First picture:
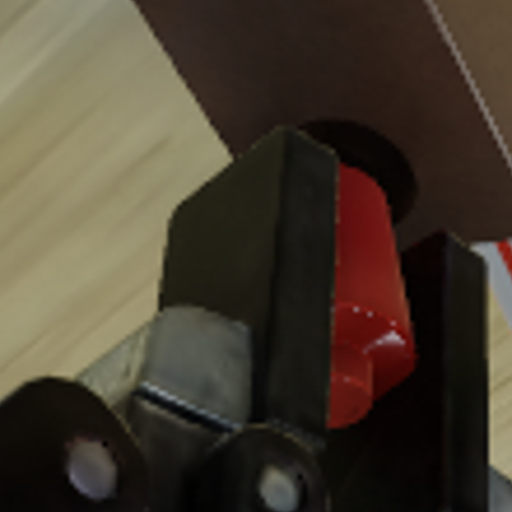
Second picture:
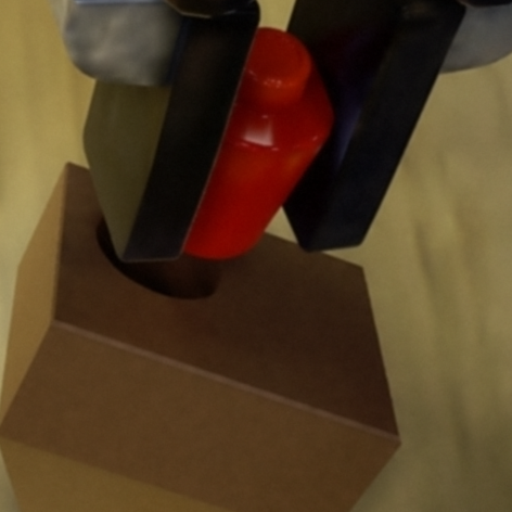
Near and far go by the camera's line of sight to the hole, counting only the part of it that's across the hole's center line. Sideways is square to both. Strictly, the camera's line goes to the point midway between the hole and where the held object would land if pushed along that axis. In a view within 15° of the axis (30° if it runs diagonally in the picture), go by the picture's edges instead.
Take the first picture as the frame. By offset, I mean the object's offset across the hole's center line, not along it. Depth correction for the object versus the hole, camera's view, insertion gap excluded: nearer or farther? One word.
farther

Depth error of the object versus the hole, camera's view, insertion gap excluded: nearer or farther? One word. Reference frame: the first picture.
nearer

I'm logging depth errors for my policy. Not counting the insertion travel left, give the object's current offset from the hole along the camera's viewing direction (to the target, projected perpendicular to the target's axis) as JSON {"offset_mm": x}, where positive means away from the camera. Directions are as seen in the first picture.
{"offset_mm": -2.4}

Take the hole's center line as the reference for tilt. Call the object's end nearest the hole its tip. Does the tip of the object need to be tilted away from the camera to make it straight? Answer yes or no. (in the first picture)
no

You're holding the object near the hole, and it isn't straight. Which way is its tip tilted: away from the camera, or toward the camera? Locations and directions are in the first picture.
away

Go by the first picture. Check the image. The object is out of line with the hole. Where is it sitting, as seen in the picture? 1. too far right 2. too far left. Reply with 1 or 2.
2

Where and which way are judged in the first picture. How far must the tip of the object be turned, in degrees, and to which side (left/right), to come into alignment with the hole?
20 degrees, right
